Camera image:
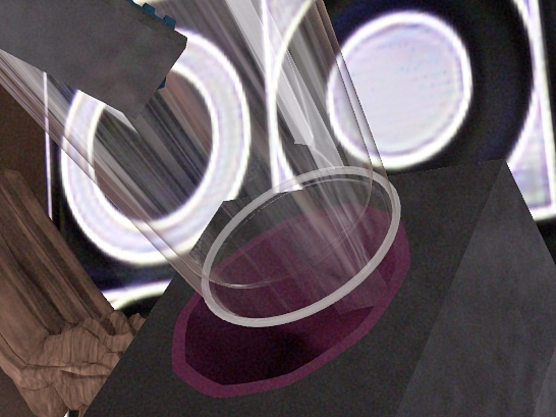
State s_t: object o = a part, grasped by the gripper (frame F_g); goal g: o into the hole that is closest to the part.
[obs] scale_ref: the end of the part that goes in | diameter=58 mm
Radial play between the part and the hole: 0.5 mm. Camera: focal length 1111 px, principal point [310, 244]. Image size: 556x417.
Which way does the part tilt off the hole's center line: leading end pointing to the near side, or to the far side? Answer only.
far side
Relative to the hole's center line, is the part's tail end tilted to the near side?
yes
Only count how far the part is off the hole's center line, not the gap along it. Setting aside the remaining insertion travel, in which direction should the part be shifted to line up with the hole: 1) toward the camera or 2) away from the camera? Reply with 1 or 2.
2
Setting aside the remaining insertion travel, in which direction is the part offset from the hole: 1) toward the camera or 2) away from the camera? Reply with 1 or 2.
1
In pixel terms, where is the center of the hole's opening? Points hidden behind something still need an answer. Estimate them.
[286, 293]
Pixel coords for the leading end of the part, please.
[300, 245]
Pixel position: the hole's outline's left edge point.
[185, 359]
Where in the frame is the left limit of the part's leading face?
[207, 304]
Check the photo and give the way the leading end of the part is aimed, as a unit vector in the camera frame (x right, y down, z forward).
[0.43, 0.70, 0.58]
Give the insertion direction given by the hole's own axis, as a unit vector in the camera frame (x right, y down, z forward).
[0.45, 0.73, 0.51]
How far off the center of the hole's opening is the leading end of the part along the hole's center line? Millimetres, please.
13 mm
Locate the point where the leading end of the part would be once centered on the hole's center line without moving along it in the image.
[261, 255]
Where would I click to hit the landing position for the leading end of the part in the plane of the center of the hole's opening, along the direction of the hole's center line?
[325, 285]
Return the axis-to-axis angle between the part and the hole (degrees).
4°
